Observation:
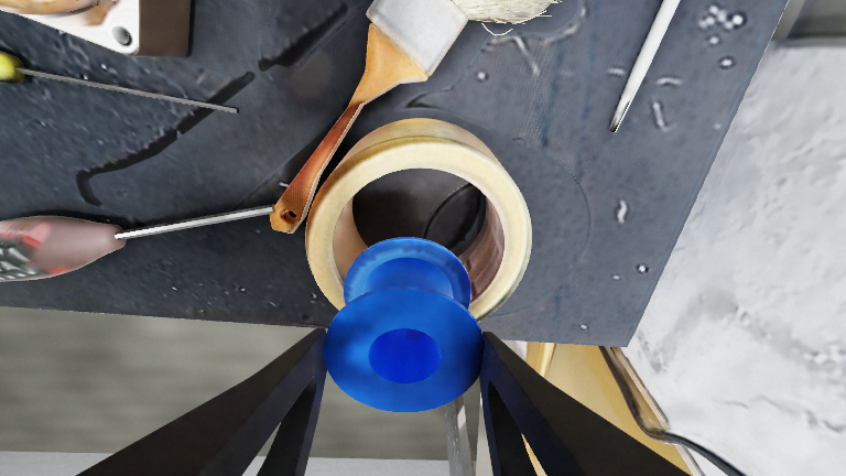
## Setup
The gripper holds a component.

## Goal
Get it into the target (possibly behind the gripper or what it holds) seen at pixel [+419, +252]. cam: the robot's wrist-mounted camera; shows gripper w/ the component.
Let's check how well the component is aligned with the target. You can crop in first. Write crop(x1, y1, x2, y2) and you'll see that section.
crop(210, 50, 550, 390)
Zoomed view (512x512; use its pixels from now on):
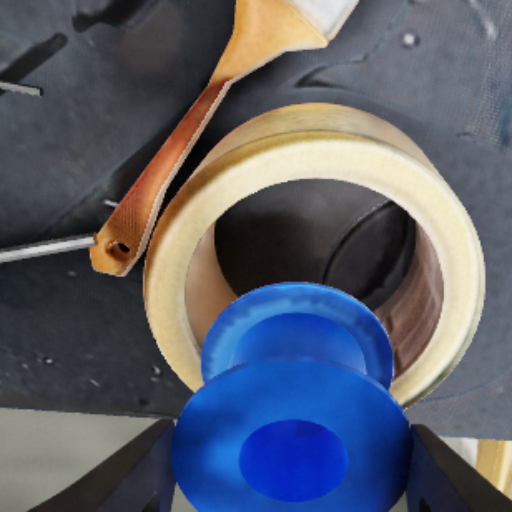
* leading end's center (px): (297, 366)
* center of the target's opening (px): (315, 305)
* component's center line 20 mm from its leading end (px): (296, 417)
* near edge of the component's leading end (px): (300, 280)
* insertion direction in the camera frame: [0.00, -0.45, 0.89]
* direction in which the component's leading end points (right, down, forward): [-0.02, -0.44, 0.90]
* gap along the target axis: 27.4 mm
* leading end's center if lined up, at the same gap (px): (314, 356)
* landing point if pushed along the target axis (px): (300, 314)

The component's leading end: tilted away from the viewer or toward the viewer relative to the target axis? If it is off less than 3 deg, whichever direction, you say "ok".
ok

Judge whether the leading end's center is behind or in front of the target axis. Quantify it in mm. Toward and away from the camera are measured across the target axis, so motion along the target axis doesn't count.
3.4 mm behind

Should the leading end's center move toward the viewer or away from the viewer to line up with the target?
toward

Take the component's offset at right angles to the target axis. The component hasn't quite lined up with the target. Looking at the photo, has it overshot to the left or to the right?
It has overshot to the left.

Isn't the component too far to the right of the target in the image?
No
